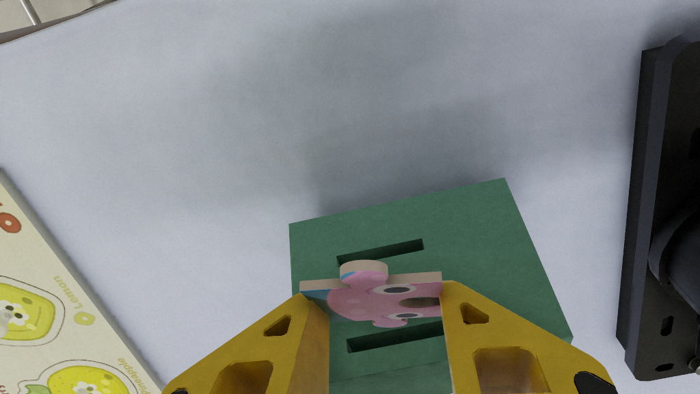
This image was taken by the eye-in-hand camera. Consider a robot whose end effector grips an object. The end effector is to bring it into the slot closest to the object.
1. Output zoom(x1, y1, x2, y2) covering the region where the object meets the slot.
zoom(220, 74, 540, 394)
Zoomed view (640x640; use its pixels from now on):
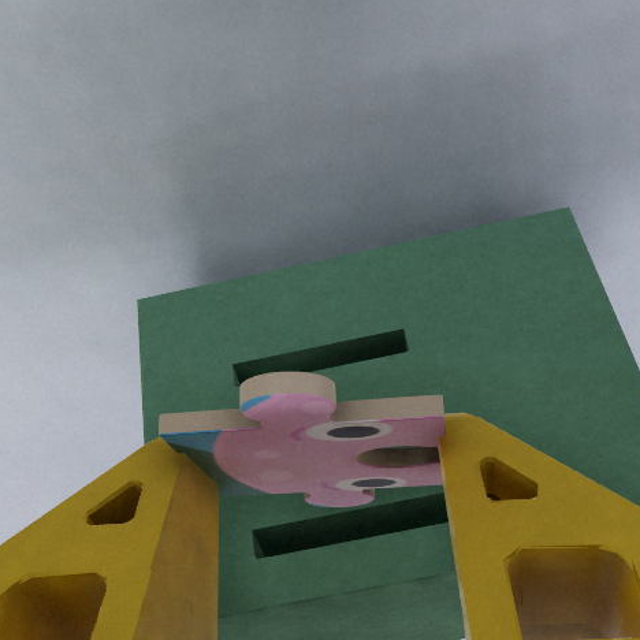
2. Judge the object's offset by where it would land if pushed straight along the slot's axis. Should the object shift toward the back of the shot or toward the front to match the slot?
Toward the back
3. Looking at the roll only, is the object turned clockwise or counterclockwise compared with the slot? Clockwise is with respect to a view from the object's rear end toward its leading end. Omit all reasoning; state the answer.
clockwise
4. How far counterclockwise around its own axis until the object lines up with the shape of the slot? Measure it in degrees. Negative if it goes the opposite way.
9
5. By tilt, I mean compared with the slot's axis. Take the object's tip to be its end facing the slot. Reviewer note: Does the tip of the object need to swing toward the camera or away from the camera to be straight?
The tip needs to swing 11° toward the camera.
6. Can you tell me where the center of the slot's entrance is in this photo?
[350, 525]
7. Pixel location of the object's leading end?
[343, 498]
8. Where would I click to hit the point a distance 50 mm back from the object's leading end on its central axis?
[280, 386]
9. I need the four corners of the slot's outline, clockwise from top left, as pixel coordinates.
[251, 530], [446, 492], [453, 521], [255, 559]
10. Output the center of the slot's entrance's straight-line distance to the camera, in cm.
16.8 cm
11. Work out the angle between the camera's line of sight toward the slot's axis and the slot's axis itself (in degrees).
23°
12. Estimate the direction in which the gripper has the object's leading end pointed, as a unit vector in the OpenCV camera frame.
[0.19, 0.44, 0.88]
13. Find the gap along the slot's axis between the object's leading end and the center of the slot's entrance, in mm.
24.6 mm
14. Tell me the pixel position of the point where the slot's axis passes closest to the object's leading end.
[330, 458]
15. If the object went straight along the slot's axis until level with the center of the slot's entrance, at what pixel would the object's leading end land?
[362, 563]
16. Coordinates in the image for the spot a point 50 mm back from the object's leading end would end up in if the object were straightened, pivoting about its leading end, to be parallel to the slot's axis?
[281, 292]
